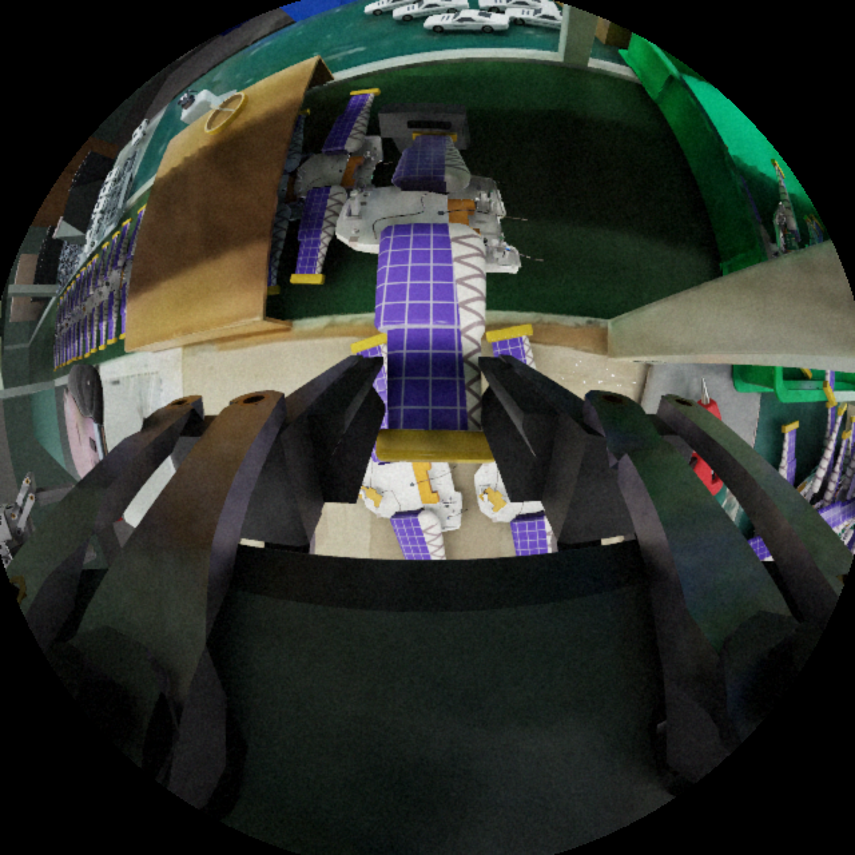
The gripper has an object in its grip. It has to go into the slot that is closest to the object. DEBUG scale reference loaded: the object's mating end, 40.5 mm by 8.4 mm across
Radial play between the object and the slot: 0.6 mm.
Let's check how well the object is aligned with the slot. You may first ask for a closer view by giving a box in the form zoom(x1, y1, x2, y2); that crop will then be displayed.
zoom(380, 90, 520, 230)
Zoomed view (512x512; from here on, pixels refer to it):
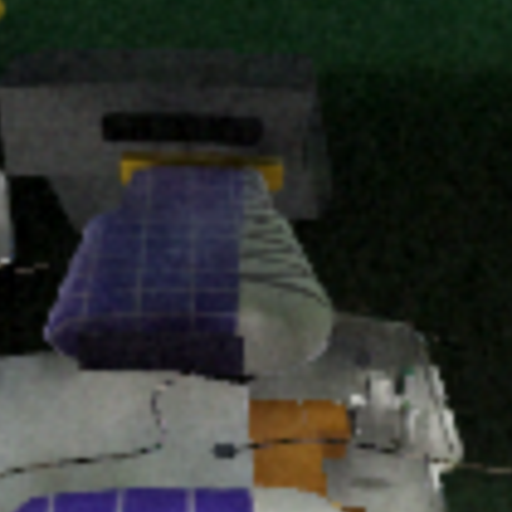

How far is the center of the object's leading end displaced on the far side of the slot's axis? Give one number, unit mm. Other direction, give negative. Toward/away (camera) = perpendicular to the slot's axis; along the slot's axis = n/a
5.0

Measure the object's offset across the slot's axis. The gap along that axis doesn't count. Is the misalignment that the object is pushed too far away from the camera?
Yes

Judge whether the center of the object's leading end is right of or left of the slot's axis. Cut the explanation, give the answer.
right

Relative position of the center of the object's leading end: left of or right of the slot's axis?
right

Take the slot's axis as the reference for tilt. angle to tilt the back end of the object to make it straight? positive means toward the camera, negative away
-8°

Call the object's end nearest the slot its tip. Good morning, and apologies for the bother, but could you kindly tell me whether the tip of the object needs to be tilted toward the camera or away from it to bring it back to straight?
Toward

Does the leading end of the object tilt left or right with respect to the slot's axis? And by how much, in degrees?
left, 3°

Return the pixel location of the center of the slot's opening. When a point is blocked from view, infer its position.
[181, 128]

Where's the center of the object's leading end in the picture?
[201, 164]

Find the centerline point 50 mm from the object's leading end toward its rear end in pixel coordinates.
[202, 223]

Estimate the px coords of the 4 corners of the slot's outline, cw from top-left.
[99, 113], [263, 117], [262, 147], [101, 142]
